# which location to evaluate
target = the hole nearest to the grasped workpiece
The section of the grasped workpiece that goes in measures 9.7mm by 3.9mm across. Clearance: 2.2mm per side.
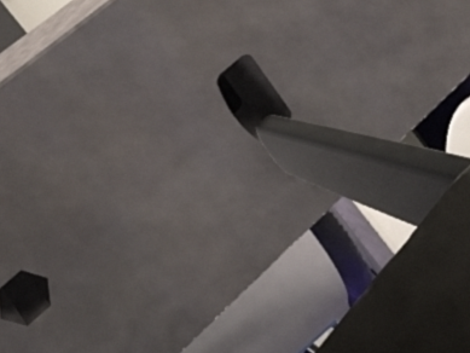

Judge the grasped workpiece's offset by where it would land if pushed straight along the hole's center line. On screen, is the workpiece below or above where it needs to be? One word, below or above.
below

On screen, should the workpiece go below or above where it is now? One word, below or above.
above

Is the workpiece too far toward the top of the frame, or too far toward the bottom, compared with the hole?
Too far toward the bottom

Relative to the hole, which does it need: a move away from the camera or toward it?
away

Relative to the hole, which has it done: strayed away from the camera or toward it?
toward

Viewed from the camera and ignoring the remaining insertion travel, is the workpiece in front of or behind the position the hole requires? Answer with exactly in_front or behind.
in_front
